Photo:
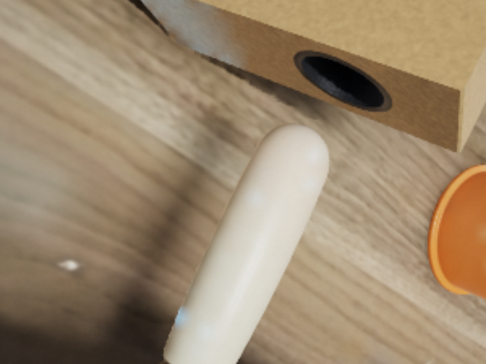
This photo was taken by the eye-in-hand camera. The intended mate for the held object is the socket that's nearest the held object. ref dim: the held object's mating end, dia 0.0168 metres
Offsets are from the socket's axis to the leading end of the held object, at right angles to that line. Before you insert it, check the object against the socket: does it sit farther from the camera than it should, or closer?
Closer

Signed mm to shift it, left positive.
-1.9 mm

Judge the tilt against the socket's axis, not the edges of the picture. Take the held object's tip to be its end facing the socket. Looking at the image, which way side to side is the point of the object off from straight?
Left
